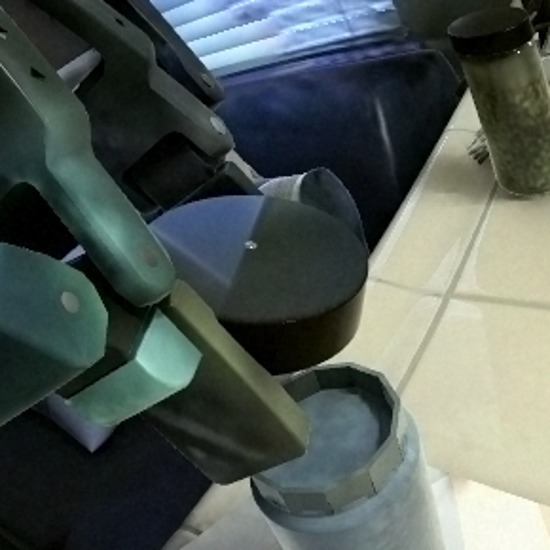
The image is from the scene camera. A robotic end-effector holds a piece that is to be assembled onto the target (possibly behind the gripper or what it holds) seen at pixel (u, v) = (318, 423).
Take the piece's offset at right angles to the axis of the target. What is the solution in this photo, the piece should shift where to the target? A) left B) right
B
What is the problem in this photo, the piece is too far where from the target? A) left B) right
A
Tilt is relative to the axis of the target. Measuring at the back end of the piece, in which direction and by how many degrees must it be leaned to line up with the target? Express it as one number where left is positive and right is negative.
+23°
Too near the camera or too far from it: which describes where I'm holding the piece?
Too far from it.
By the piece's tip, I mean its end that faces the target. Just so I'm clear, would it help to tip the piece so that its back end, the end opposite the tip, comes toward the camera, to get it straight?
No
